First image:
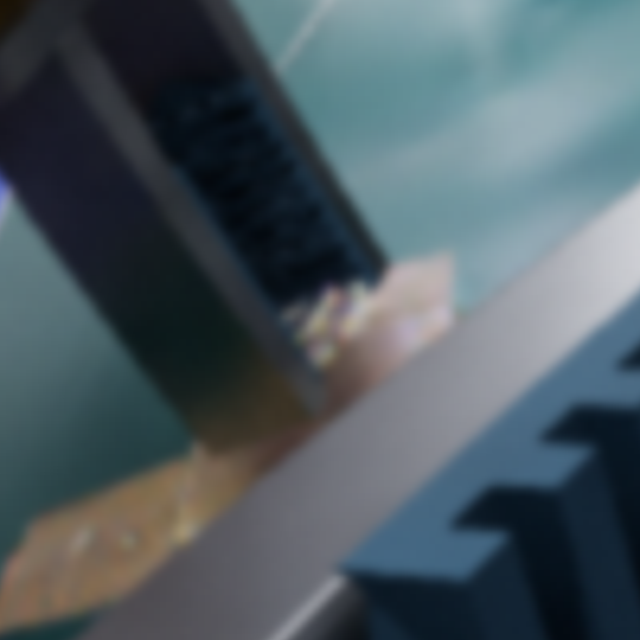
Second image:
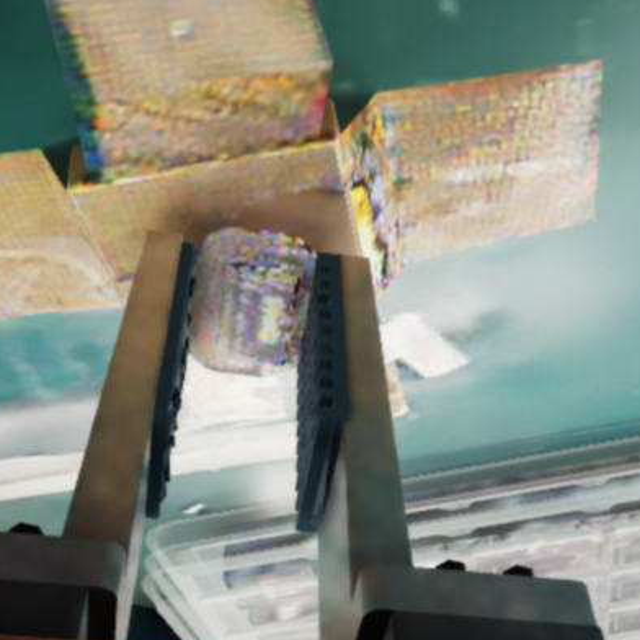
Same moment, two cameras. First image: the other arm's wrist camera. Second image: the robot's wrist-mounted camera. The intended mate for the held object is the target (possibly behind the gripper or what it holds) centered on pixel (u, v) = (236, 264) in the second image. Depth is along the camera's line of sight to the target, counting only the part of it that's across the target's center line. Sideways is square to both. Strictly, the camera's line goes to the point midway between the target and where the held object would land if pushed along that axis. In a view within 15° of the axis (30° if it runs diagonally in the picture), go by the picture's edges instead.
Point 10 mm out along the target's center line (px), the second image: (237, 306)

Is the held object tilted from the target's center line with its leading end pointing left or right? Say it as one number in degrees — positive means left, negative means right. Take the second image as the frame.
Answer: -3.1

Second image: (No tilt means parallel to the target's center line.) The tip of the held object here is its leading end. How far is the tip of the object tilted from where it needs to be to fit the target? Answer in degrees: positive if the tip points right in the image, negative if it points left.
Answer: +3.1°

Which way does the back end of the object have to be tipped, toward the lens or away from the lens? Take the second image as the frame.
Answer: Away from the lens

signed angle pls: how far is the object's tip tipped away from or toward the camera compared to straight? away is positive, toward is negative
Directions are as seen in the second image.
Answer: +18.6°
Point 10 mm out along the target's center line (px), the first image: (295, 359)

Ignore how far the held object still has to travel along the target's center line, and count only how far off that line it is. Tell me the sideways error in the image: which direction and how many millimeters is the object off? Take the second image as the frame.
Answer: Right, 2 mm

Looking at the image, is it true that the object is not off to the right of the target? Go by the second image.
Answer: No
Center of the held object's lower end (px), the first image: (296, 351)
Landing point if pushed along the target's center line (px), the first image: (319, 405)
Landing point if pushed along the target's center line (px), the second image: (249, 262)
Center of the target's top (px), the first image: (317, 413)
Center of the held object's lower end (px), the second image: (251, 304)
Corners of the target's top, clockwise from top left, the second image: (61, 189), (340, 136), (380, 325), (153, 365)

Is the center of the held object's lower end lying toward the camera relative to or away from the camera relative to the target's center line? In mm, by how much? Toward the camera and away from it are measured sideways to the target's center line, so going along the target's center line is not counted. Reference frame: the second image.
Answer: 0 mm

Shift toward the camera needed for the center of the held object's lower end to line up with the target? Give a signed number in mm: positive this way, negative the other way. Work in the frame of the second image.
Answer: 0
